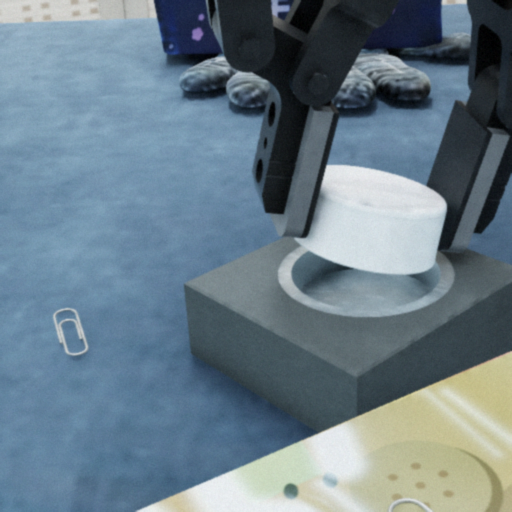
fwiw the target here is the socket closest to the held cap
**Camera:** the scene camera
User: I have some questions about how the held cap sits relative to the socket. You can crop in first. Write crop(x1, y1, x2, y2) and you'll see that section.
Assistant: crop(210, 140, 460, 390)
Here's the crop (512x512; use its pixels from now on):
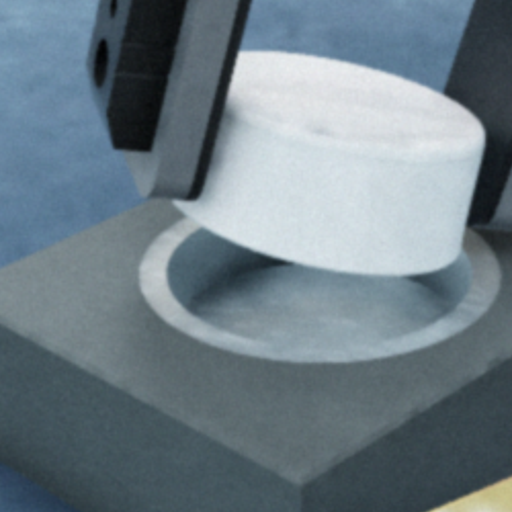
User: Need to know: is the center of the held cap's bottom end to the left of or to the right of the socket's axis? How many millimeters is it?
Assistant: 0.8 mm left
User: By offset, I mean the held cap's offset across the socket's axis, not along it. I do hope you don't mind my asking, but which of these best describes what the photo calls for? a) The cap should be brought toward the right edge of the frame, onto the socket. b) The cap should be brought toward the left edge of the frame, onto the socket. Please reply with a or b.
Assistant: a
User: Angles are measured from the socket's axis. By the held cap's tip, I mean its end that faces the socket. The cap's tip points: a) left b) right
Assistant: a
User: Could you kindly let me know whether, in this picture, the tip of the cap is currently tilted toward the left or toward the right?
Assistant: The tip is tilted toward the left.
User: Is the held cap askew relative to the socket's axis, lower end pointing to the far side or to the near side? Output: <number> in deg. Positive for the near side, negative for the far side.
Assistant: 8.1
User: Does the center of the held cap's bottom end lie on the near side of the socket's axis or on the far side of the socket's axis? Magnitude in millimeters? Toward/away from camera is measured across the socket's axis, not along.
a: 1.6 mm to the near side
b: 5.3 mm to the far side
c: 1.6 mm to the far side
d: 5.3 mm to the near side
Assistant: c
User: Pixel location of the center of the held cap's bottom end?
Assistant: (312,215)
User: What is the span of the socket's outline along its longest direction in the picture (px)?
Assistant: 306
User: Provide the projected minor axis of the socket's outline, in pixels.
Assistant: 146
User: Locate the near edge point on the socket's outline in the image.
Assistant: (318,347)
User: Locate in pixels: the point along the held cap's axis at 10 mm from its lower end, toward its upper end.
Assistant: (328,147)
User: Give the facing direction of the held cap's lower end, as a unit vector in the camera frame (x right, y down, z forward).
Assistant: [-0.18, 0.92, 0.35]
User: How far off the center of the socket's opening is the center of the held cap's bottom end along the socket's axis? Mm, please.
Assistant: 7.3 mm
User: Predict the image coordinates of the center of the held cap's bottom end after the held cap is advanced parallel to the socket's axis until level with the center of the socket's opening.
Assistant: (312,263)
